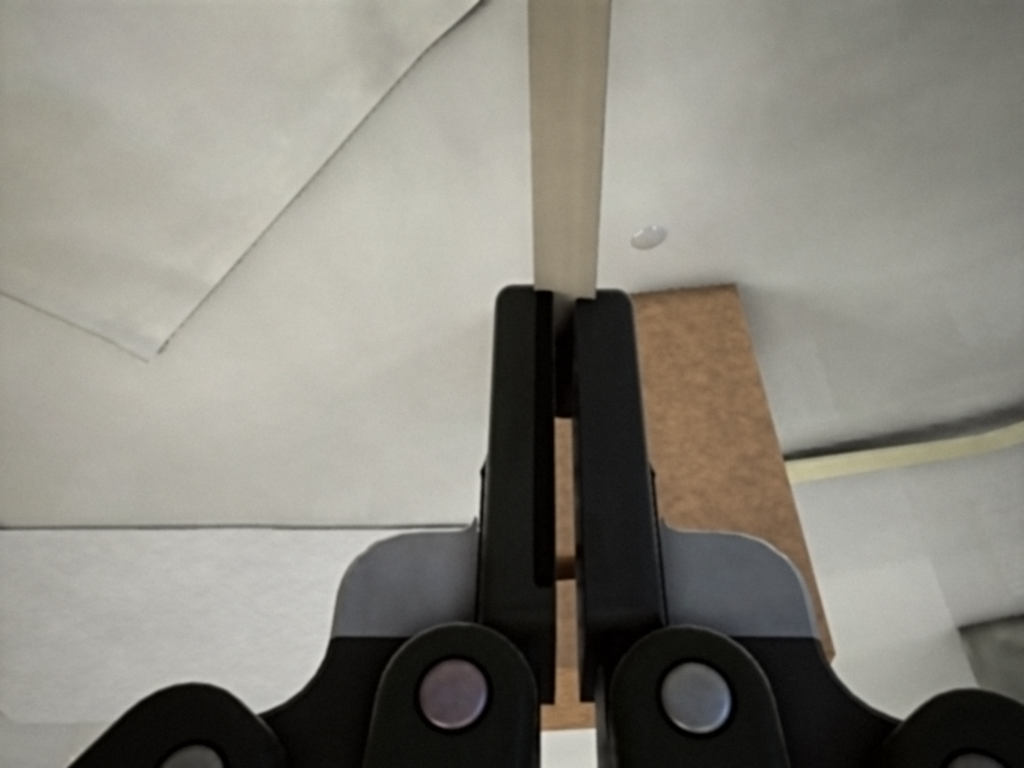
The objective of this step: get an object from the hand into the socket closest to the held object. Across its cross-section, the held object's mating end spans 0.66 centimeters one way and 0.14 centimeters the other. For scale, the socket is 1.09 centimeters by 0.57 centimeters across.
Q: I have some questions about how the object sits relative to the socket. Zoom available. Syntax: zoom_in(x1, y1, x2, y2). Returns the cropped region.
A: zoom_in(400, 110, 940, 650)
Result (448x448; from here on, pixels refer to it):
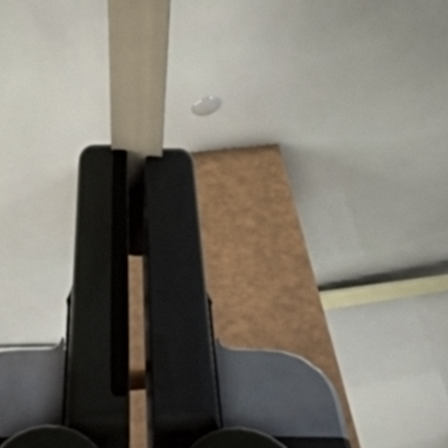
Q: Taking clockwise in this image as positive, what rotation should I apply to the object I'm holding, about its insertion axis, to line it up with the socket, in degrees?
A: -9°
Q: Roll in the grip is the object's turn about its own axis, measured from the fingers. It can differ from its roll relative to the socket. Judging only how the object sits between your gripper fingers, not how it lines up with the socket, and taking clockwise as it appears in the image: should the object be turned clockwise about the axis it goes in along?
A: No
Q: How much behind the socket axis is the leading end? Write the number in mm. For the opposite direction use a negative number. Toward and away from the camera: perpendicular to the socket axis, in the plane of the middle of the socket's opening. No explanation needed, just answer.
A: -4.2
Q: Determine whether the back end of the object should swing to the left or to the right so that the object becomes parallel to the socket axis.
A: left
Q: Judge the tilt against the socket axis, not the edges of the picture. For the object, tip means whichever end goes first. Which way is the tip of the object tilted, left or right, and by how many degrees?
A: Left, 5 degrees
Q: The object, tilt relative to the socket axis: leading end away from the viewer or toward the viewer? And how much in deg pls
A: toward, 3 degrees
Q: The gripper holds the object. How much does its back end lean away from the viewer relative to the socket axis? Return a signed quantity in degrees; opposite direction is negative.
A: 3
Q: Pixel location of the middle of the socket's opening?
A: (144, 377)
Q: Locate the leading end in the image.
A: (135, 253)
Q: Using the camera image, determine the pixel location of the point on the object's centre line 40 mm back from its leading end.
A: (139, 19)
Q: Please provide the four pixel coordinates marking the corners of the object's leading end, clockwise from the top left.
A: (117, 248), (153, 251), (153, 258), (116, 255)
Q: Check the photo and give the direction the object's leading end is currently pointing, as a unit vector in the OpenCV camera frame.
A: [0.03, 0.66, 0.75]
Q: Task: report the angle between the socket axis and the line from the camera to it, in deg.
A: 26 degrees
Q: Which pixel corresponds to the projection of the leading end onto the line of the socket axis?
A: (126, 232)
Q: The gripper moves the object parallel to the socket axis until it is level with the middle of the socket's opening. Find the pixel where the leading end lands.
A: (151, 395)
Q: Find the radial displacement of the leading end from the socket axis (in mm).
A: 4.4 mm
